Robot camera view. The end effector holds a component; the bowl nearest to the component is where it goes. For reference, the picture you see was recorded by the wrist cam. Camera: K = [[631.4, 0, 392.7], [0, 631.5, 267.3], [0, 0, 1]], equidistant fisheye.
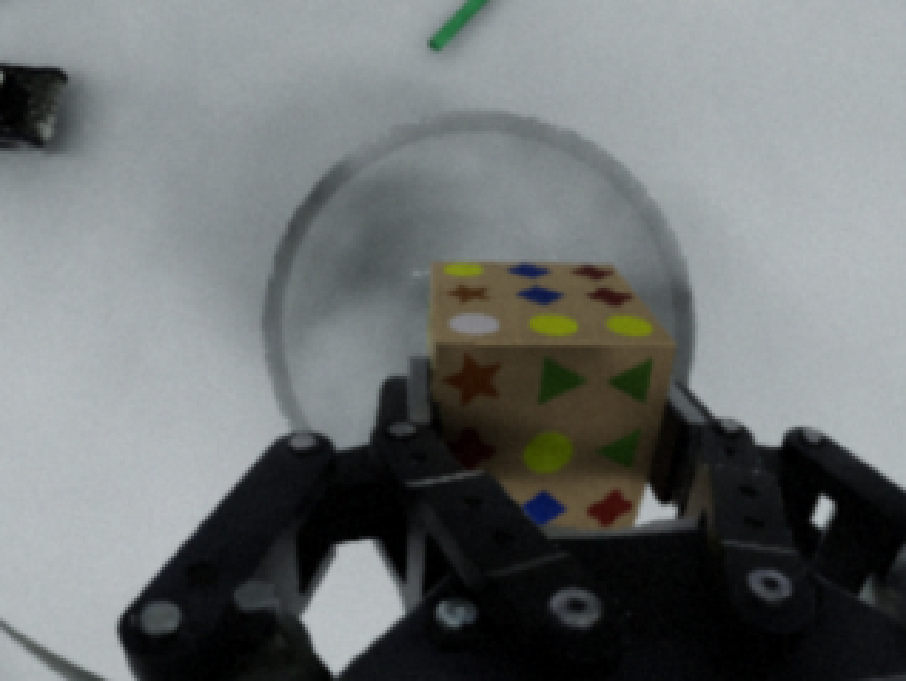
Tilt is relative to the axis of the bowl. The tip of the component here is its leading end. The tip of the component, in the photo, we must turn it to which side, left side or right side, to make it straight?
left

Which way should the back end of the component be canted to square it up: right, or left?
It should be canted right.

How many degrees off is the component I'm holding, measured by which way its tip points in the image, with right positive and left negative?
4°

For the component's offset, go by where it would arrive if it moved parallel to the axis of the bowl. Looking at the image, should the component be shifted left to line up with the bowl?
Yes

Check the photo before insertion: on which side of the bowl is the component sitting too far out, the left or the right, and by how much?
The right, 3.2 mm

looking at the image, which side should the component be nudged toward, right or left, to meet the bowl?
left

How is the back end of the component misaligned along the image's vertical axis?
Tilted down

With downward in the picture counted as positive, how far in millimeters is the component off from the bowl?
+8.3 mm

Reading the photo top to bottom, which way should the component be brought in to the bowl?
Toward the top
